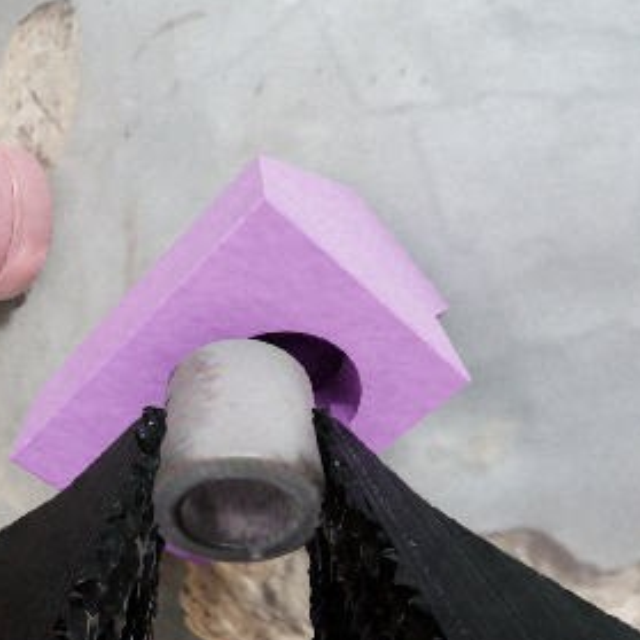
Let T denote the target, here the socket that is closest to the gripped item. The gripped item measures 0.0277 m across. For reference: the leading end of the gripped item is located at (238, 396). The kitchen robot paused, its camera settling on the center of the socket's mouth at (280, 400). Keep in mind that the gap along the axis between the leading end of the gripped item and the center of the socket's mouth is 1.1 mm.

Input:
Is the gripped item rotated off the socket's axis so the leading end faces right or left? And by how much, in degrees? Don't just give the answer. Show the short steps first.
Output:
Leading end at (238, 396)
20 mm back along its center line: (238, 473)
If it were straight, that would be at (239, 472)
The difference has a component of 0.6 px left
At about 6.18 px/mm, that's 0.6 / 6.18 = 0.1 mm
Its tail end leans asin(0.1 / 20) = 0° that way
Final answer: 0°

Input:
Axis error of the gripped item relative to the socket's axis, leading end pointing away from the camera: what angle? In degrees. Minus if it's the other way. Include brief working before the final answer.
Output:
If it were straight, the gripped item would be seen about 39° from end-on
It's seen about 40° from end-on
Its tail end leans 40 - 39 = 1° away from the camera, so its leading end points toward the camera
Final answer: -1

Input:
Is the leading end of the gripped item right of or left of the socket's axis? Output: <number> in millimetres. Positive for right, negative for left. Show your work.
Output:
Leading end at (238, 396), socket at (280, 400)
Gap along the axis ≈ 1.1 mm
Pushed straight in, it lands at (238, 392)
Its miss has a component of 41.1 px left
Scale that way ≈ 5.2 px/mm
Offset = 41.1 / 5.2 = 7.9 mm
Final answer: -7.9

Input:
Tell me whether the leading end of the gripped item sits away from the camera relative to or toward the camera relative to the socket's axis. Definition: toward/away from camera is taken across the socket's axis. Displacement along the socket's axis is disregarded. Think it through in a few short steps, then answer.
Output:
Leading end at (238, 396), socket at (280, 400)
Gap along the axis ≈ 1.1 mm
Pushed straight in, it lands at (238, 392)
Its miss has a component of 9.8 px toward the camera
Scale that way ≈ 3.97 px/mm
Offset = 9.8 / 3.97 = 2.5 mm
Final answer: toward
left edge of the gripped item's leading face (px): (166, 399)
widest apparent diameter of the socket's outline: 164 px
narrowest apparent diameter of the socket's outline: 125 px
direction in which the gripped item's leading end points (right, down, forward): [0.01, -0.40, 0.92]
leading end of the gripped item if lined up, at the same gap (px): (280, 403)
